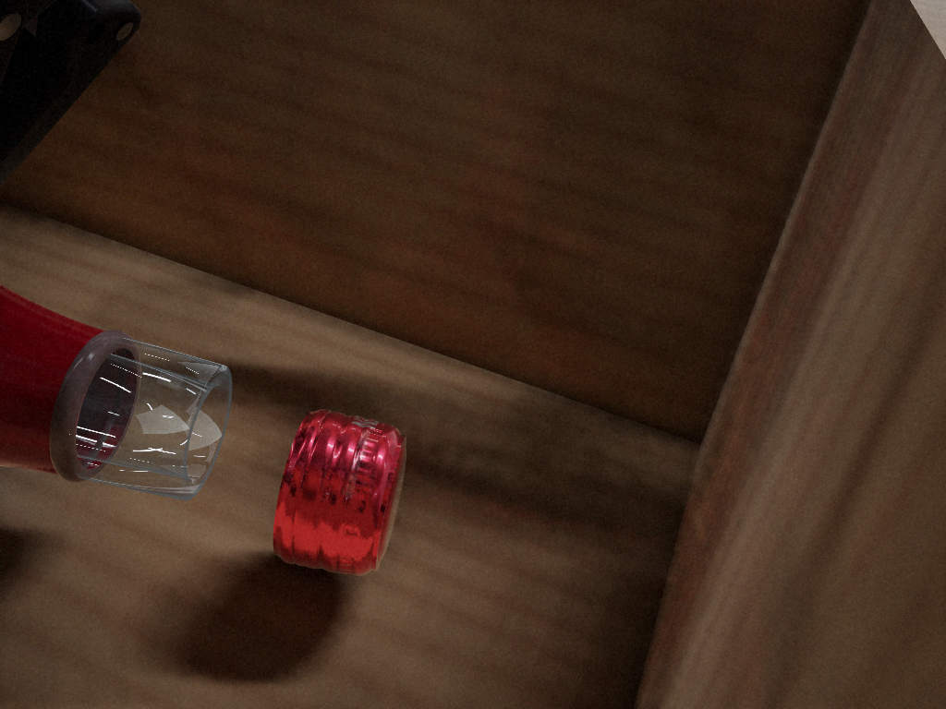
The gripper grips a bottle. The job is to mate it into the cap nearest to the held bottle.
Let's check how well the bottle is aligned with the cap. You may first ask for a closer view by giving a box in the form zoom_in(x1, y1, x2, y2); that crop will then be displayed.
zoom_in(0, 210, 460, 670)
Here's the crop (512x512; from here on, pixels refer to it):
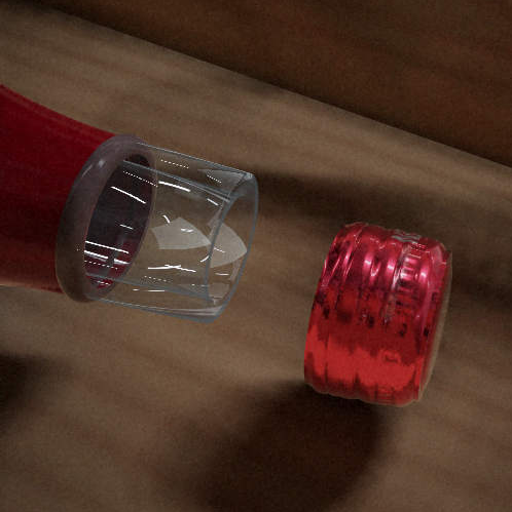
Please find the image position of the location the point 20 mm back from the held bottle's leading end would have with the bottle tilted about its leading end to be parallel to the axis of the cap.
(106, 222)
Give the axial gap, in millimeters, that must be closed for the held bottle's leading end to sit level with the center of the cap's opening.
16.0 mm
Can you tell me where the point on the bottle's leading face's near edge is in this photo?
(207, 241)
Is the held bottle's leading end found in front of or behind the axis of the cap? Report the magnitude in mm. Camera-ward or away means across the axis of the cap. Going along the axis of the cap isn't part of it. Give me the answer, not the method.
in front, 7.4 mm
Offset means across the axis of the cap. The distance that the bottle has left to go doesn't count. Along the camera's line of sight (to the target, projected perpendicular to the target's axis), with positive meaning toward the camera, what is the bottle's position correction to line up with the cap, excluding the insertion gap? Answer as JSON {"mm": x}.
{"mm": -7.4}
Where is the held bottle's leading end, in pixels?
(230, 247)
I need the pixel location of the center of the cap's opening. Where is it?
(329, 303)
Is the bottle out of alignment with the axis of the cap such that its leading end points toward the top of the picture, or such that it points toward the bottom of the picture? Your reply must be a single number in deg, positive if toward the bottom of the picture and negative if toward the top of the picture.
+2
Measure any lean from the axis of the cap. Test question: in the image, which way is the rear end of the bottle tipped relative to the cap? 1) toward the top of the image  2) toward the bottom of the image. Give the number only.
1
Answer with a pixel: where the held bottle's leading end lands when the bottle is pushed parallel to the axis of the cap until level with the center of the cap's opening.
(329, 268)
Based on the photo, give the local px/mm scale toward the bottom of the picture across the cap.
6.2
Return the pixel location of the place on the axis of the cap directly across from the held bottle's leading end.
(234, 283)
